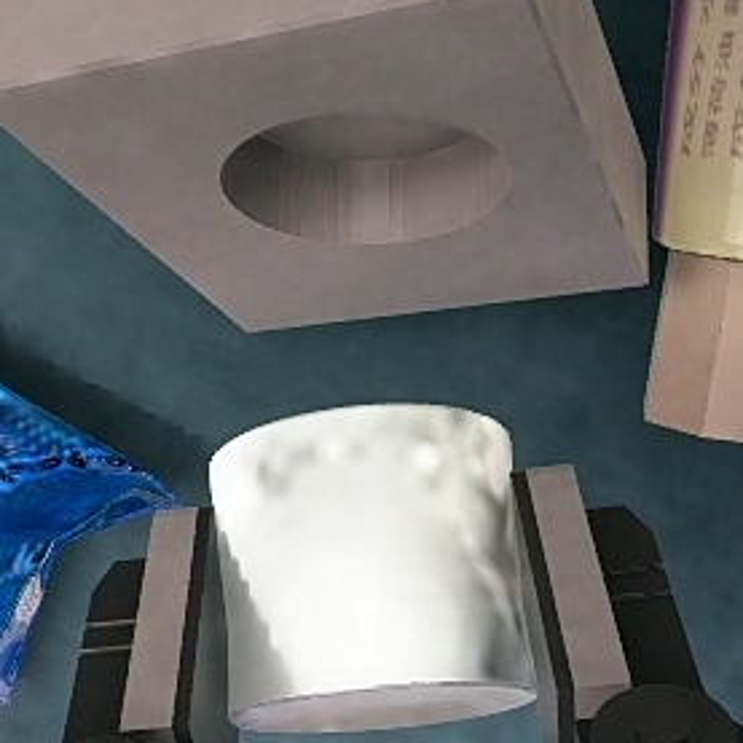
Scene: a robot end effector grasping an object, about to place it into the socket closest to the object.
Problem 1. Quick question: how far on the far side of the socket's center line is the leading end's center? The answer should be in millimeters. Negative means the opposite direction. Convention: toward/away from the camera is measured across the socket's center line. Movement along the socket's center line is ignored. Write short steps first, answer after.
Leading end at (358, 454), socket at (364, 184)
Gap along the axis ≈ 36.5 mm
Pushed straight in, it lands at (364, 161)
Its miss has a component of 22.8 px nearer to the camera
Scale that way ≈ 3.78 px/mm
Offset = 22.8 / 3.78 = 6.0 mm
Answer: -6.0

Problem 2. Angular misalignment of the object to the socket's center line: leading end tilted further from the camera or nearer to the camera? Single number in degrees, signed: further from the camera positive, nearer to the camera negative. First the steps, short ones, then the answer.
If it were straight, the object would be seen about 74° from end-on
It's seen about 72° from end-on
Its rear end leans 74 - 72 = 2° nearer to the camera, so its leading end points further from the camera
Answer: +2

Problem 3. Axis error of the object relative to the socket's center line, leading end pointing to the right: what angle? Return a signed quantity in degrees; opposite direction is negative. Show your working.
Leading end at (358, 454)
20 mm back along its center line: (374, 625)
If it were straight, that would be at (354, 626)
The difference has a component of 20.0 px to the right
At about 8.96 px/mm, that's 20.0 / 8.96 = 2.2 mm
Its rear end leans asin(2.2 / 20) = 6° that way, so its leading end points to the left
Answer: -6

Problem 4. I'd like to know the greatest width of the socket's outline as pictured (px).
291 px

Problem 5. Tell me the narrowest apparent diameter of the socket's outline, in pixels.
132 px

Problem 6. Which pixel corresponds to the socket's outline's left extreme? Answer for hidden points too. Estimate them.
(220, 184)

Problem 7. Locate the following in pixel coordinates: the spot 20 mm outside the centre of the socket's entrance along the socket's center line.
(361, 337)

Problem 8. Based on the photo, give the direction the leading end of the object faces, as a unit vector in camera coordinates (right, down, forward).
[-0.07, -0.97, 0.24]

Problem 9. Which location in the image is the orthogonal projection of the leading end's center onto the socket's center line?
(358, 468)
